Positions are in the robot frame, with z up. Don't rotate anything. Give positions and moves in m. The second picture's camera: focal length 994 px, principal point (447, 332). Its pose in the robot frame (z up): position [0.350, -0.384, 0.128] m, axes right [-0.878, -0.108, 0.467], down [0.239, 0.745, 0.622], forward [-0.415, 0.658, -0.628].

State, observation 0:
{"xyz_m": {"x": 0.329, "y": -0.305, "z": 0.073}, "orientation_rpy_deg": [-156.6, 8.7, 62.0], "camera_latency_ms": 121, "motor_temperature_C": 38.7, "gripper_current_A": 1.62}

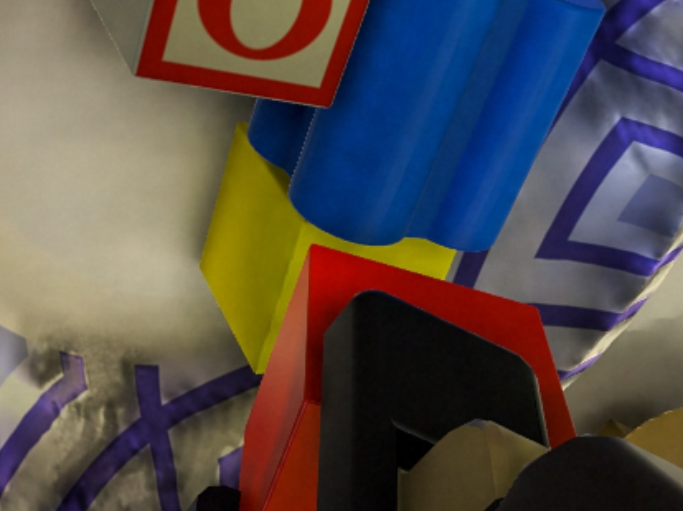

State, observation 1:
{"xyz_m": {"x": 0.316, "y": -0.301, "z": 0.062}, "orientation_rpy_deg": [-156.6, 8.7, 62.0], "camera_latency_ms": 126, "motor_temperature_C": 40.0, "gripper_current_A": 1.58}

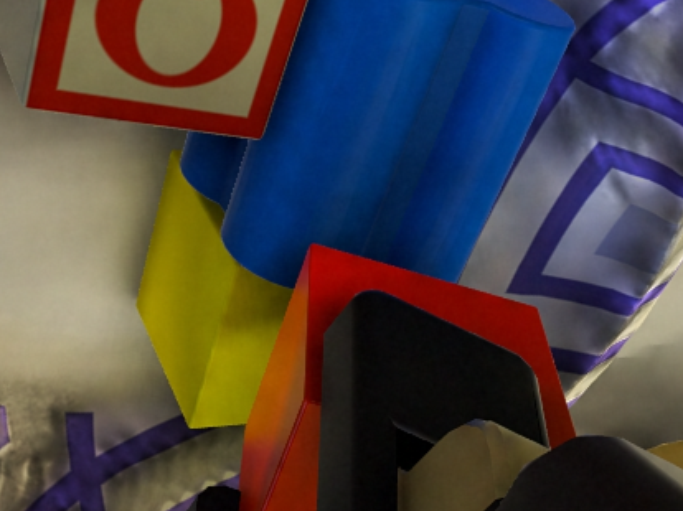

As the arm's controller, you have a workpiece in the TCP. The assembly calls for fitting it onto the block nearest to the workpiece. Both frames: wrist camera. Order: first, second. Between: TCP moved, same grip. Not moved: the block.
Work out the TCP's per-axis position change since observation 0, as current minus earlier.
{"x": -0.013, "y": 0.004, "z": -0.011}

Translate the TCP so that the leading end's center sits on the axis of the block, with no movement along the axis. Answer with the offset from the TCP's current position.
{"x": 0.003, "y": 0.010, "z": 0.000}

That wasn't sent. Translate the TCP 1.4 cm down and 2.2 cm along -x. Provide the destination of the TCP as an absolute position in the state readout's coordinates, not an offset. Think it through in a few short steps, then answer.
Now at {"x": 0.316, "y": -0.301, "z": 0.062}
Move by {"x": -0.022, "y": 0.000, "z": -0.014}
x: 0.316 - 0.022 = 0.294
y: -0.301 + 0.000 = -0.301
z: 0.062 - 0.014 = 0.048
Final answer: {"x": 0.294, "y": -0.301, "z": 0.048}
